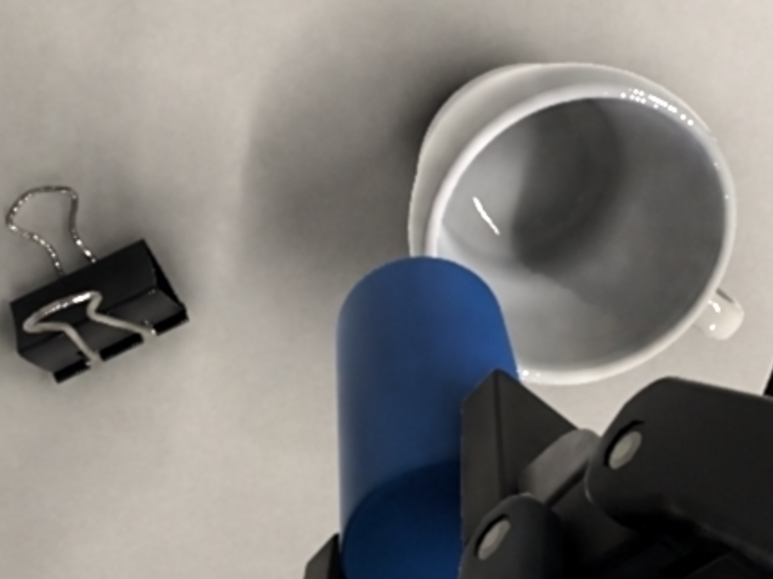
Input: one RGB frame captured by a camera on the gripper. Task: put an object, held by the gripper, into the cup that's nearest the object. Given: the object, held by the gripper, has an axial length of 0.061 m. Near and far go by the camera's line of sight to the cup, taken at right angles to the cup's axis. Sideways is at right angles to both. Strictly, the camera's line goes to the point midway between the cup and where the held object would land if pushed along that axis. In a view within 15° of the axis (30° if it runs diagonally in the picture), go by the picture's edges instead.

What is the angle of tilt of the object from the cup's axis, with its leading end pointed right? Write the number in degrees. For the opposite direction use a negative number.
7.0
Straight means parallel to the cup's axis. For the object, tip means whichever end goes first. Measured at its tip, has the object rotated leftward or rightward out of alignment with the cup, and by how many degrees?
Rightward, 7.0°
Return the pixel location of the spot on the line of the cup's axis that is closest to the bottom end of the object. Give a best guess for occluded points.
[614, 283]
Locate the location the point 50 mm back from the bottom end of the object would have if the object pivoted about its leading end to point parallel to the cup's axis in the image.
[490, 494]
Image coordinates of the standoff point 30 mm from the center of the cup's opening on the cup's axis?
[637, 312]
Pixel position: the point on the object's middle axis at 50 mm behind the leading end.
[445, 504]
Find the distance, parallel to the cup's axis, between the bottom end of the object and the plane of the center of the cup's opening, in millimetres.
18.2 mm
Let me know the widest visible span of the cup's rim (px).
300 px
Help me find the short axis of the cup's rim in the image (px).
259 px
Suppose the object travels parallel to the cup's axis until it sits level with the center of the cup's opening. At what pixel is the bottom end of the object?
[400, 287]
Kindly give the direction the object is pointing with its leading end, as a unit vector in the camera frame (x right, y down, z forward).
[-0.04, -0.43, 0.90]
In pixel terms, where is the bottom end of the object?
[419, 331]
